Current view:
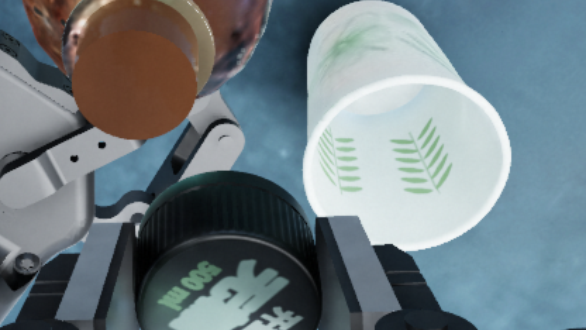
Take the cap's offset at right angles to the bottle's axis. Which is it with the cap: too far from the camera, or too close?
Too far from the camera, 12.9 mm.
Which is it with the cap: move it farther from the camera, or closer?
Move it closer to the camera, 12.9 mm.
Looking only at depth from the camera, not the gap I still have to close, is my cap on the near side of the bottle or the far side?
It's on the far side.
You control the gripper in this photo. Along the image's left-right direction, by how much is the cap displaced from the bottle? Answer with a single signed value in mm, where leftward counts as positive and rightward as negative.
-19.2 mm
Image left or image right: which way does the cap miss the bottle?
Image right
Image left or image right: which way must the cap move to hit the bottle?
Image left
